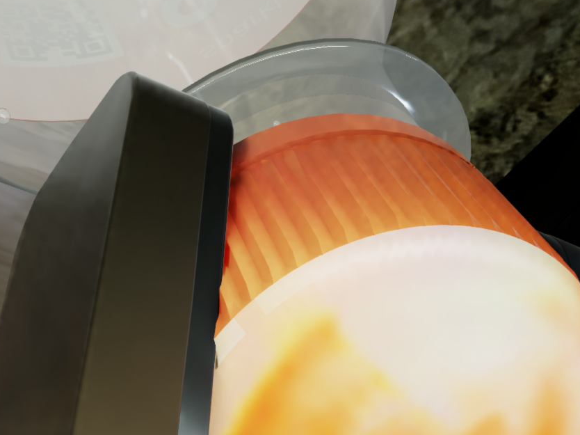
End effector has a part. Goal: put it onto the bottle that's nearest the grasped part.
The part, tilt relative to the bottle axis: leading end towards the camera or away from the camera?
Away

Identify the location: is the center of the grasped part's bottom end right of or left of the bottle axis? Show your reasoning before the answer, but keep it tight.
Leading end at [324, 301], bottle at [292, 222]
Gap along the axis ≈ 8.5 mm
Pushed straight on, it lands at [281, 222]
Its miss has a component of 10.1 px left
Scale that way ≈ 12.76 px/mm
Offset = 10.1 / 12.76 = 0.8 mm
Answer: Left

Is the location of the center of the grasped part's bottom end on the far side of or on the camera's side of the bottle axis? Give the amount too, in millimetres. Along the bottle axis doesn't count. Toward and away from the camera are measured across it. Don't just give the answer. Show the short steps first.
Leading end at [324, 301], bottle at [292, 222]
Gap along the axis ≈ 8.5 mm
Pushed straight on, it lands at [281, 222]
Its miss has a component of 5.3 px towards the camera
Scale that way ≈ 8.11 px/mm
Offset = 5.3 / 8.11 = 0.7 mm
Answer: Camera's side, 0.7 mm

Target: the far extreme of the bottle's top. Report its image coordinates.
[348, 324]

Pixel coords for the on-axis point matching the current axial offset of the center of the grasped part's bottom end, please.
[336, 300]
